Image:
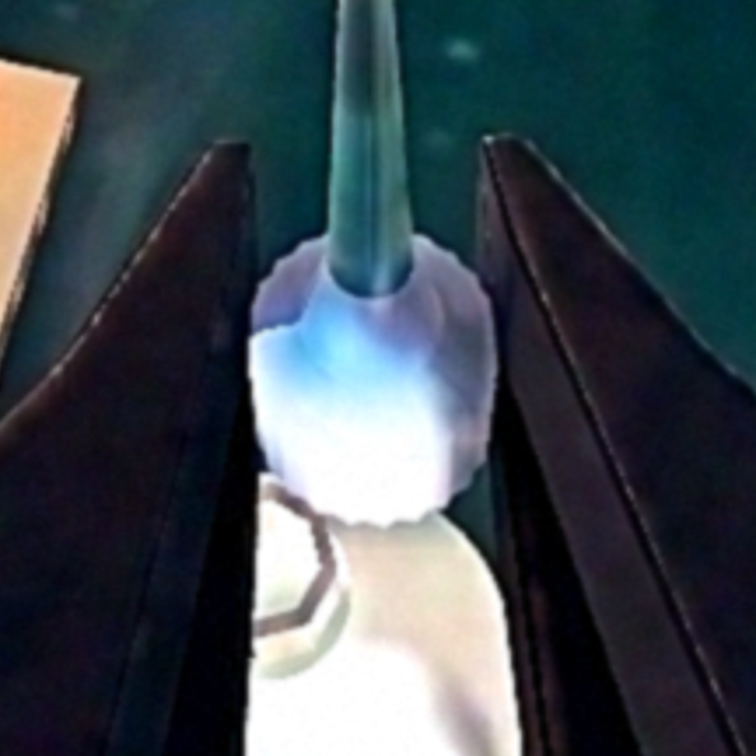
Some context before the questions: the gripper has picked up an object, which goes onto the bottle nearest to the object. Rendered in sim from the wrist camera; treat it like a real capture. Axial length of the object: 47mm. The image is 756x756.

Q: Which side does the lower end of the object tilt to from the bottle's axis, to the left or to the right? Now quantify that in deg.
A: Left, 1 degree

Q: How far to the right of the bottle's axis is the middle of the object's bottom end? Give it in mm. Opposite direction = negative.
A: 9.3

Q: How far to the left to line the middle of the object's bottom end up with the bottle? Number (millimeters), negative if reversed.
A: 9.3

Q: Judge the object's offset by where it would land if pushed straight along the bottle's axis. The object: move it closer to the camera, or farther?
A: Farther

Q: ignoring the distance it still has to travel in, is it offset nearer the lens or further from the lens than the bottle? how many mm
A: nearer the lens, 1.5 mm

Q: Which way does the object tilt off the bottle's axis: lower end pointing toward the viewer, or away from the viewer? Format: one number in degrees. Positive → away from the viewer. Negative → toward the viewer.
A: -6

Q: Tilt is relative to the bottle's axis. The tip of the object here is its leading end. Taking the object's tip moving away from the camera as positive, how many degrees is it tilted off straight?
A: -6°

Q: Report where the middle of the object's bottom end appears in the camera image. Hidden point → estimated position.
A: (372, 407)

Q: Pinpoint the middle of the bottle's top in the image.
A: (262, 559)

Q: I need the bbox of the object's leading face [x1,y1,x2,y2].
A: [251, 297, 494, 530]

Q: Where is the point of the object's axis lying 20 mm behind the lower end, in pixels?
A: (369, 245)

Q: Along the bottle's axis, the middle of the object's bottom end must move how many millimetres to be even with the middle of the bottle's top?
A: 33.6 mm

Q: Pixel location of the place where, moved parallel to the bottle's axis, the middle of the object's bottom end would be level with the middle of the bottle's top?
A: (377, 565)
